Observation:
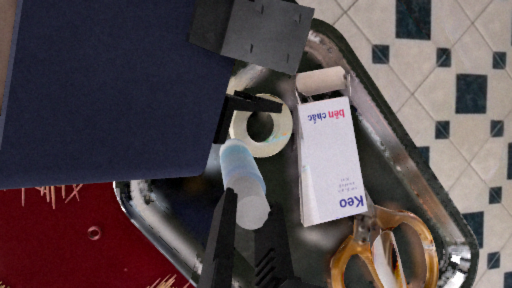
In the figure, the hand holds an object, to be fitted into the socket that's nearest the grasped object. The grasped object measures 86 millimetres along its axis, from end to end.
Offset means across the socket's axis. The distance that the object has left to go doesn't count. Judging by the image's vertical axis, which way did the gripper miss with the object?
Down
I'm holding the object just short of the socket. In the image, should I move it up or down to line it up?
up
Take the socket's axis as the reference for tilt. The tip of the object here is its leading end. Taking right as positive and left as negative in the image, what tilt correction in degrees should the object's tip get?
-5.0°
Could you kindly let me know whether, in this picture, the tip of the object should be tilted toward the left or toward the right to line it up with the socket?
The tip should be tilted toward the left.
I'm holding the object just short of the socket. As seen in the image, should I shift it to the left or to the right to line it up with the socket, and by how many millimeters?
To the right, 24 mm
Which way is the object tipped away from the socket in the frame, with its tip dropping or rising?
rising
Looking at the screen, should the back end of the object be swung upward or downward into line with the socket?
upward
